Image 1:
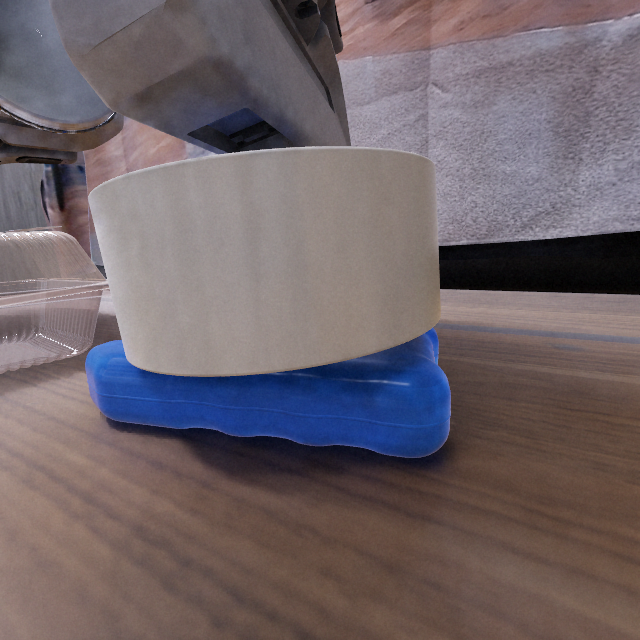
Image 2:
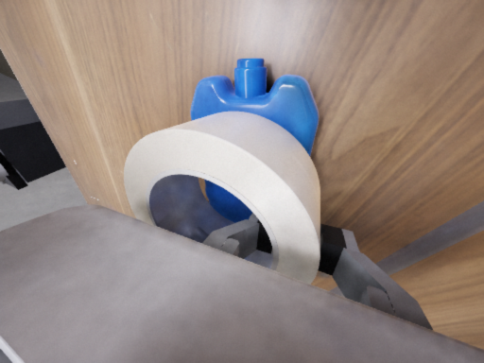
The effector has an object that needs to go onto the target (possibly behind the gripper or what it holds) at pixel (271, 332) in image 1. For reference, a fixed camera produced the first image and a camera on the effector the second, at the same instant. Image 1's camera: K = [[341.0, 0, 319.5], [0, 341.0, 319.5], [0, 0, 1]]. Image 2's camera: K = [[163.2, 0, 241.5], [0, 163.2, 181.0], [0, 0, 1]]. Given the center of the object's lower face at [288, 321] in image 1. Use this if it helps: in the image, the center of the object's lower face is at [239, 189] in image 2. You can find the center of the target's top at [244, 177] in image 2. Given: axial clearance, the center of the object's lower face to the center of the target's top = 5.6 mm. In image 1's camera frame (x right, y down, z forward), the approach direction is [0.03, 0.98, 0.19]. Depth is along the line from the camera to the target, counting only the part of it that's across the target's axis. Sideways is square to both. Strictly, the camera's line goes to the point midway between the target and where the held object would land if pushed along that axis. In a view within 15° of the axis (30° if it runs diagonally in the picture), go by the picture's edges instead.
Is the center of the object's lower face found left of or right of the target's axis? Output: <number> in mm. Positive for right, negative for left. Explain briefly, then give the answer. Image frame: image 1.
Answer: Leading end at [288, 321], target at [271, 332]
Gap along the axis ≈ 5.6 mm
Pushed straight on, it lands at [289, 335]
Its miss has a component of 17.7 px right
Scale that way ≈ 2.43 px/mm
Offset = 17.7 / 2.43 = 7.3 mm
Final answer: 7.3

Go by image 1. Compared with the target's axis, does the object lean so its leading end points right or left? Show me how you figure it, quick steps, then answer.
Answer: Leading end at [288, 321]
30 mm back along its center line: [278, 245]
If it were straight, that would be at [284, 245]
The difference has a component of 6.1 px left
At about 2.61 px/mm, that's 6.1 / 2.61 = 2.3 mm
Its tail end leans asin(2.3 / 30) = 4° that way, so its leading end points right
Final answer: Right

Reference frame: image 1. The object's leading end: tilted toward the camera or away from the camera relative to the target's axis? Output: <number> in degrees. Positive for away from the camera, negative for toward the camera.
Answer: 0

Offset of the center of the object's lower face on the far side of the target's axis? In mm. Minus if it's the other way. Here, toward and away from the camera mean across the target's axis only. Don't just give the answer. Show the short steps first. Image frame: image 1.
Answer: Image 1: leading end at [288, 321], target at [271, 332]
Image 2: leading end at [239, 189], target at [244, 177]
Let g be the gap along the axis, d the offset away from image 1's camera, and s the offset to the right in image 1
s ≈ 7.3 mm
In image 1 it looks 4.0 mm out along the axis: 0.97 g + 0.22 d - 0.01 s = 4.0
In image 2 it looks 10.8 mm out along the axis: 0.62 g - 0.6 d + 0.5 s = 10.8
Solving: g = 5.6 mm, d = -6.1 mm
Final answer: -6.1
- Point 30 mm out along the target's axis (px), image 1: [266, 260]
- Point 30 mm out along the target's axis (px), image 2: [229, 201]
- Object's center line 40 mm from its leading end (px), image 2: [213, 224]
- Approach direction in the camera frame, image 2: [0.34, -0.55, 0.76]
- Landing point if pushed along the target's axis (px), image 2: [241, 185]

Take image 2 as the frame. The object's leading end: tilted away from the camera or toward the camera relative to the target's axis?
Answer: Away

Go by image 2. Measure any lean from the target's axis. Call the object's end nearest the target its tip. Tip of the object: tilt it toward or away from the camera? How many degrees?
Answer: Toward, 3°
